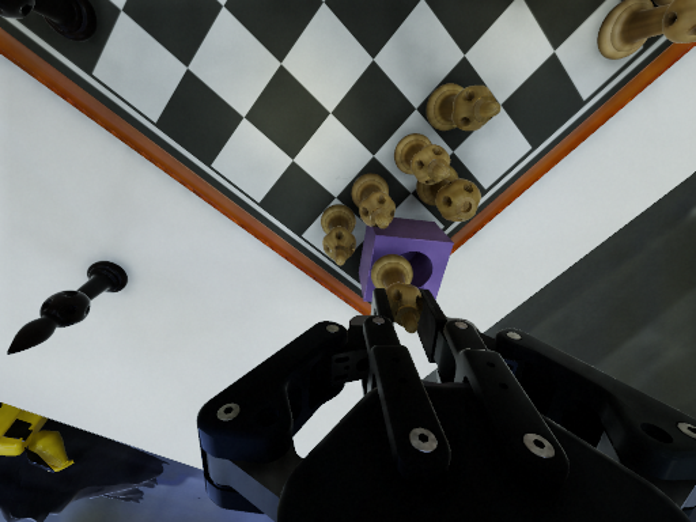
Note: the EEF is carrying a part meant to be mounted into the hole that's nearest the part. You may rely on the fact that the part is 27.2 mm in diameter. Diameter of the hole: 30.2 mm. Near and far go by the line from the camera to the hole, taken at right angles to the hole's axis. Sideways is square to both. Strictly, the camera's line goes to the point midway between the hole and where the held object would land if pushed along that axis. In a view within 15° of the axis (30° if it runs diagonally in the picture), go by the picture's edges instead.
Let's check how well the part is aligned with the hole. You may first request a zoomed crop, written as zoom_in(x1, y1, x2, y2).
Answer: zoom_in(300, 190, 500, 390)
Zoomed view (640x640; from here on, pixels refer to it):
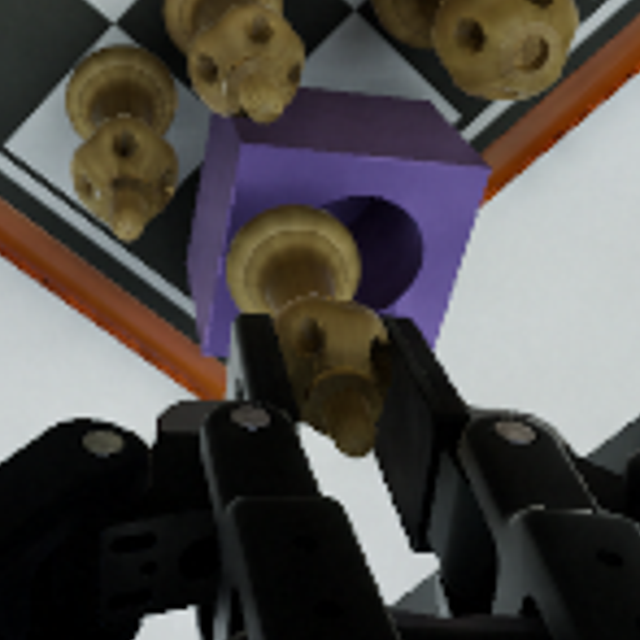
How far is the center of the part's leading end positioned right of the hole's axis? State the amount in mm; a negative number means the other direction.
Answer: -12.5
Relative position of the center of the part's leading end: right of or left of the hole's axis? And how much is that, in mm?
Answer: left, 12.5 mm
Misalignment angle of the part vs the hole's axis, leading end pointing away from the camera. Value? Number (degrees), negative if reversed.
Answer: 8
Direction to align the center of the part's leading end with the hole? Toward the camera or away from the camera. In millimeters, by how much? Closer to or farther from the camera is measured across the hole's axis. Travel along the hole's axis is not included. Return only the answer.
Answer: away, 8.4 mm
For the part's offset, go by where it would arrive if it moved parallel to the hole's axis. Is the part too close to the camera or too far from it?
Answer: Too close
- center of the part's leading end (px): (290, 263)
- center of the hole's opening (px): (353, 259)
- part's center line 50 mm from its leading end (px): (334, 382)
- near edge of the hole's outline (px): (330, 202)
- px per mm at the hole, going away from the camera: 4.0
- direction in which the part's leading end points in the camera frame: [0.00, -0.34, 0.94]
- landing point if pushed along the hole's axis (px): (285, 251)
